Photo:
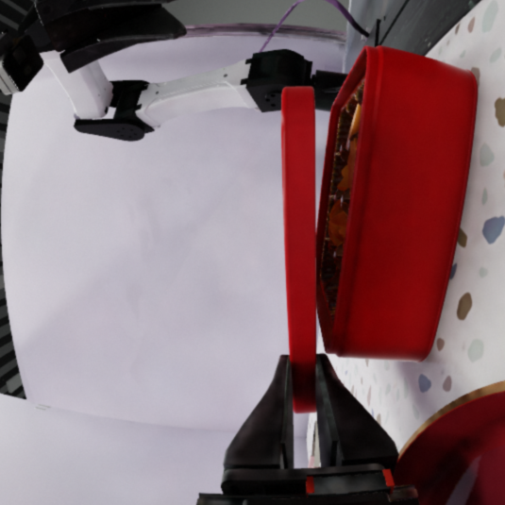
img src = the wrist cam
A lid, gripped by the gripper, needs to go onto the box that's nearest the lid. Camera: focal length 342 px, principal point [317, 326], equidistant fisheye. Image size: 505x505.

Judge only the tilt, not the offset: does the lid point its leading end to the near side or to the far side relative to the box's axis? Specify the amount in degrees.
Near side, 1 degree
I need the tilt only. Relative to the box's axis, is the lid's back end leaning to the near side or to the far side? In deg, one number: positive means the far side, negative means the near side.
1
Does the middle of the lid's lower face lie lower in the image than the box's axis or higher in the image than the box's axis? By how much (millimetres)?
Lower, 31 mm
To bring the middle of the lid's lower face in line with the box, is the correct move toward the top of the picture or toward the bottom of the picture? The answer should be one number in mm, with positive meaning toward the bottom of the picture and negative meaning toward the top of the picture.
-31
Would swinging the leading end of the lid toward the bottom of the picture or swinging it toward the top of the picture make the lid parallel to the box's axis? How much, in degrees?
Down, 7 degrees
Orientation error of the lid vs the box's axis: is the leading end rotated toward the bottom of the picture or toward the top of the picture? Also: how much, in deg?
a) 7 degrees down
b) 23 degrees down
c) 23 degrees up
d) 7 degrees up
d
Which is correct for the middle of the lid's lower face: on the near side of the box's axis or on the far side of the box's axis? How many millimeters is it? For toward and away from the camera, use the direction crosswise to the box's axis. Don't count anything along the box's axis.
Hard to tell from this view: probably between 19 mm to the near side and 6 mm to the far side. I'd look again from closer, or from another side.
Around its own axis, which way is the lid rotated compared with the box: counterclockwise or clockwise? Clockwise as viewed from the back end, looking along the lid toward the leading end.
Clockwise
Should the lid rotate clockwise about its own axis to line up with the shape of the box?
No
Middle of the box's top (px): [330, 196]
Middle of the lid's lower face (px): [309, 237]
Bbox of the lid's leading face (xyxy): [305, 76, 317, 430]
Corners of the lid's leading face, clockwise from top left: [316, 76], [317, 430], [307, 300], [305, 119]
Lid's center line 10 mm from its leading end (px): [295, 237]
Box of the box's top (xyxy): [310, 34, 370, 366]
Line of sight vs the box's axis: 84 degrees
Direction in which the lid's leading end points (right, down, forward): [1.00, -0.03, 0.05]
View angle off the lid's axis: 88 degrees
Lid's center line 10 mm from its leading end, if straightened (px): [295, 235]
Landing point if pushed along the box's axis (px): [327, 238]
